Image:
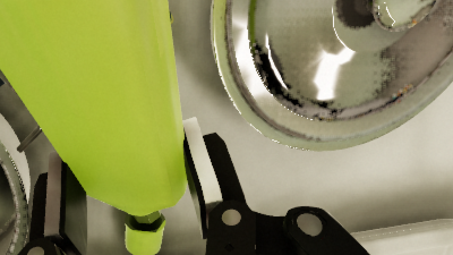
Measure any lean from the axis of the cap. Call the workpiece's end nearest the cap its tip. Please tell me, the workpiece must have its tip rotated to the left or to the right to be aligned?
To the left.
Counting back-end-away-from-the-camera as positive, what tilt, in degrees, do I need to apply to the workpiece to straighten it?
26 degrees
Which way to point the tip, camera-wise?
Toward the camera.
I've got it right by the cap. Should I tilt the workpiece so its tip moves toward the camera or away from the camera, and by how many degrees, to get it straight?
Tip toward the camera, 26°
